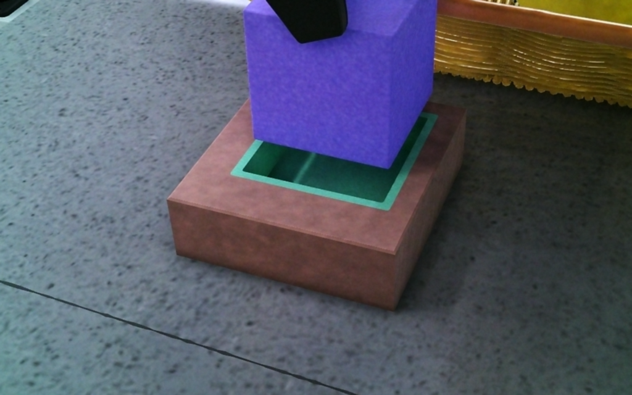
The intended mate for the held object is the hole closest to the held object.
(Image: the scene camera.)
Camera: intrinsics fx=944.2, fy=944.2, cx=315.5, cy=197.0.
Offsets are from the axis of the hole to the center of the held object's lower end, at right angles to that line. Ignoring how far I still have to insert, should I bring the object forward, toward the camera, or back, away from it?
I should bring it forward.
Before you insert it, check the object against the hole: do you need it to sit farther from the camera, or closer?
Closer
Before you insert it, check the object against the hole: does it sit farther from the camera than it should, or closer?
Farther
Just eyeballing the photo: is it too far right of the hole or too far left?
It's too far right.
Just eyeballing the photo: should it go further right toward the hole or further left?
It should go further left.
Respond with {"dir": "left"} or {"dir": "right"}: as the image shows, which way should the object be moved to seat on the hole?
{"dir": "left"}
